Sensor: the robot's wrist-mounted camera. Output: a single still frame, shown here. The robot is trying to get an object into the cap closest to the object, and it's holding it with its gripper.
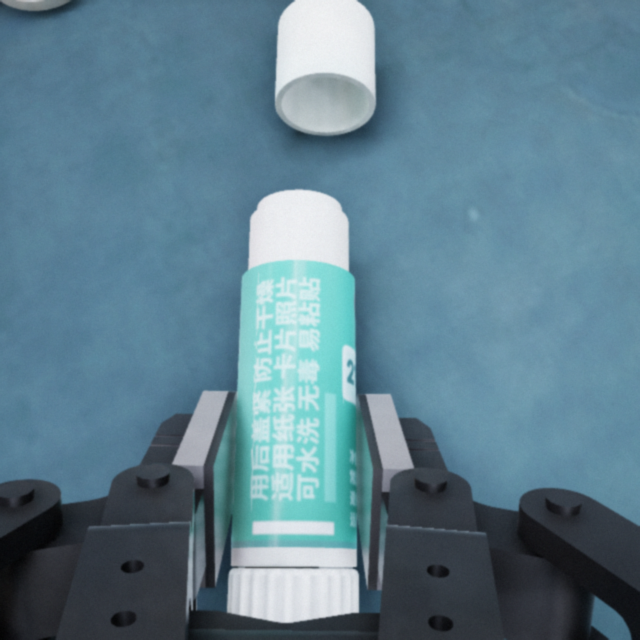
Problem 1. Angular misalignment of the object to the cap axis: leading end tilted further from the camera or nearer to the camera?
nearer
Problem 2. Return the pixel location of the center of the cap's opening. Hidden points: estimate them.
x=325, y=106
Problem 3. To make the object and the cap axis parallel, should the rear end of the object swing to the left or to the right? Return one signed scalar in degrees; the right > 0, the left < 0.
-1
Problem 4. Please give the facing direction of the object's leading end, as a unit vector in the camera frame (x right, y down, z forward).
[0.01, -0.95, 0.31]
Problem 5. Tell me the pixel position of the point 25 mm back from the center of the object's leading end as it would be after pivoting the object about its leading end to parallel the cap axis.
x=296, y=314
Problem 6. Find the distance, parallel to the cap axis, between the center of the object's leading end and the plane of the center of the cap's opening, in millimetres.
35.3 mm
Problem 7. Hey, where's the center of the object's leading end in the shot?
x=299, y=209
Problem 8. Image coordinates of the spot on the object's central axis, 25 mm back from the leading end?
x=297, y=317
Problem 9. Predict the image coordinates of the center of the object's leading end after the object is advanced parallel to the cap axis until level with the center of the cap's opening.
x=303, y=78
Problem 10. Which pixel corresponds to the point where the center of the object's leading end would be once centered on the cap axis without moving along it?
x=323, y=231
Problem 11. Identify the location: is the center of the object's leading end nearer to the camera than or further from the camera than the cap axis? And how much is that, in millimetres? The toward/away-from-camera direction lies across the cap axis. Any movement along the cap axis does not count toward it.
10.1 mm nearer
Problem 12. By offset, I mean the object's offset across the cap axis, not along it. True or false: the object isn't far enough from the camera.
True
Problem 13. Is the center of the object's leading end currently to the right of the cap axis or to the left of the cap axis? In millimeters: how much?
5.5 mm left
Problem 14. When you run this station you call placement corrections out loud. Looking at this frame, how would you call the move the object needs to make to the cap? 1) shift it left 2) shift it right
2
